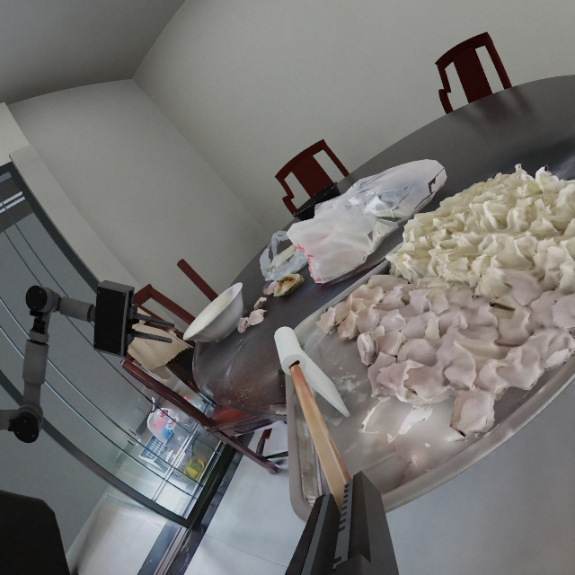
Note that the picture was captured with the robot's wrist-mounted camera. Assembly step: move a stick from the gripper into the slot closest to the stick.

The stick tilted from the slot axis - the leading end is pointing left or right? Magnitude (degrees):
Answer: Left, 1.4 degrees

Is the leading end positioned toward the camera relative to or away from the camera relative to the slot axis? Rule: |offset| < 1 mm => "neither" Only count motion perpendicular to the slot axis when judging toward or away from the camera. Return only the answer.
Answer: Toward

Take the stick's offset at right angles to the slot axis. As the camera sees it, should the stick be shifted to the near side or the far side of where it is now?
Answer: the far side

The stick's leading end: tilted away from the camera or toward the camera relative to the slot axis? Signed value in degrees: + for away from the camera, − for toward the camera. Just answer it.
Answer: -0.7
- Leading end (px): [294, 367]
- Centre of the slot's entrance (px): [294, 365]
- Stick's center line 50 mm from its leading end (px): [313, 416]
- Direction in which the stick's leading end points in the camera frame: [-0.17, -0.25, 0.95]
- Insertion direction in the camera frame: [-0.14, -0.25, 0.96]
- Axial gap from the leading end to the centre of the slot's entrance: 8.1 mm
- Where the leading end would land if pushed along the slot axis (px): [292, 361]
